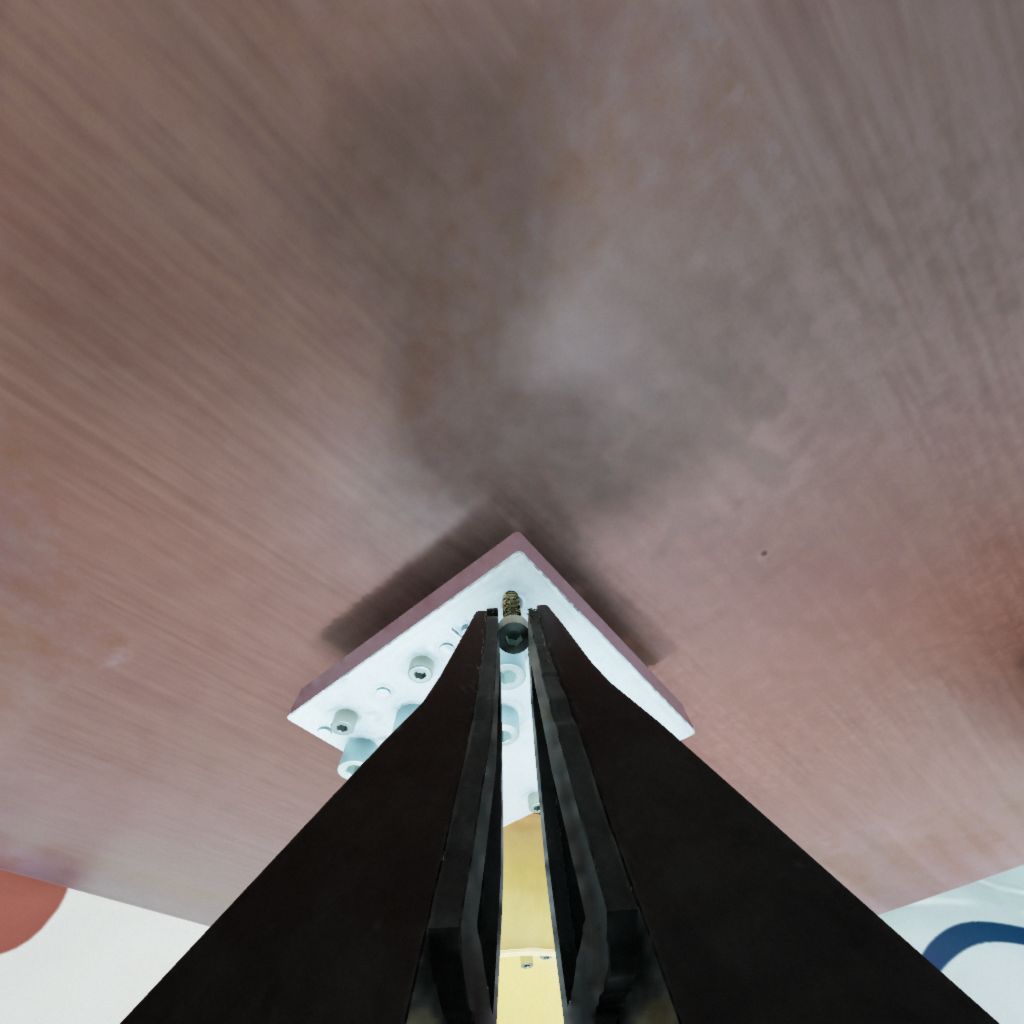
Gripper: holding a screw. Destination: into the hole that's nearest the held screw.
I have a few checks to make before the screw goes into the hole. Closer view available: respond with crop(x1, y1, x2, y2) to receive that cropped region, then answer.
crop(400, 520, 590, 710)
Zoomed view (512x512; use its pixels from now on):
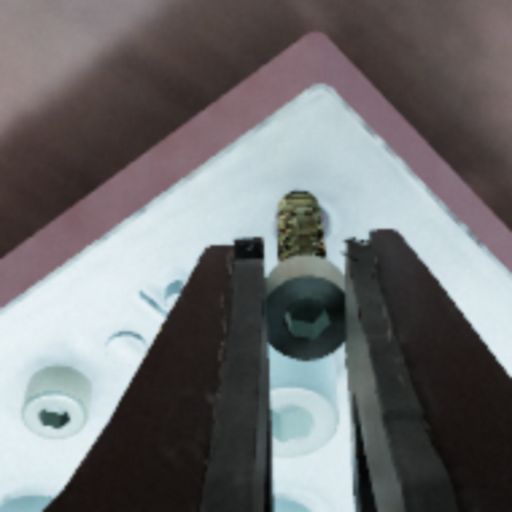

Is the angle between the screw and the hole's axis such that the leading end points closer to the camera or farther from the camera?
Farther

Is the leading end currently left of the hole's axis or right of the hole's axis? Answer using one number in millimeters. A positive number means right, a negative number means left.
-0.3

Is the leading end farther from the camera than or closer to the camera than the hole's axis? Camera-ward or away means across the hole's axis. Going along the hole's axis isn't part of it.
Closer

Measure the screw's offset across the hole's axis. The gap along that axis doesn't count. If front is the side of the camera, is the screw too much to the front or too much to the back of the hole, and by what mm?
Too much to the front, 6.0 mm.
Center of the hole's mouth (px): (301, 225)
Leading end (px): (297, 206)
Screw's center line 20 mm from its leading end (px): (305, 293)
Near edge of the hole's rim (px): (300, 202)
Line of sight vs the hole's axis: 40°
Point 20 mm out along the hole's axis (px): (308, 357)
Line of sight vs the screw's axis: 23°
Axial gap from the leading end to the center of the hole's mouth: 4.0 mm
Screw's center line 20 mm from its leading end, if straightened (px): (305, 343)
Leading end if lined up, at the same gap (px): (302, 248)
